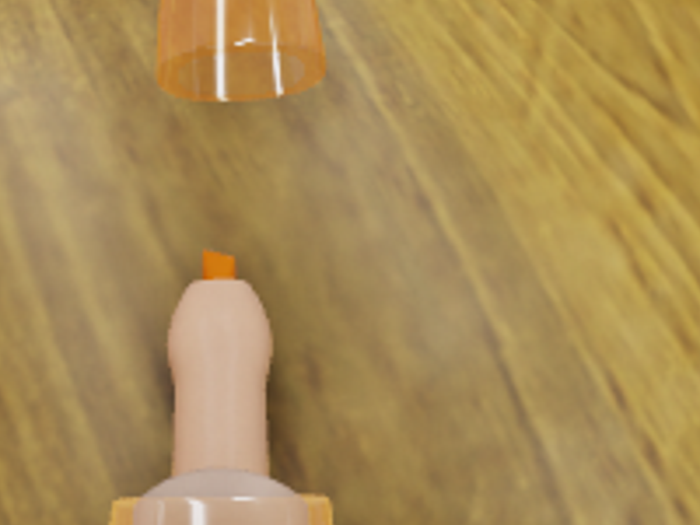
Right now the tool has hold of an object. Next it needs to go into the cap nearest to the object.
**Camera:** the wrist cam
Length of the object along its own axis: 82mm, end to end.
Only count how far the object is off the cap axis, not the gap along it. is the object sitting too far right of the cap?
no
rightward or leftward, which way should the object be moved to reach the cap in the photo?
rightward
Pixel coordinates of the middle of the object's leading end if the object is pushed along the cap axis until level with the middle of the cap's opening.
(212, 85)
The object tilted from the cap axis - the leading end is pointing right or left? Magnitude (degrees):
right, 1 deg
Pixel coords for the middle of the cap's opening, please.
(240, 74)
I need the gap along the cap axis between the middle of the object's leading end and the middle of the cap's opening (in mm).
26.3 mm
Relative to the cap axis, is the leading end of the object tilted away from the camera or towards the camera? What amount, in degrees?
away, 2 deg
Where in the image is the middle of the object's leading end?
(218, 250)
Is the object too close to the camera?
No.
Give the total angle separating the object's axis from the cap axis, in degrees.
2 deg
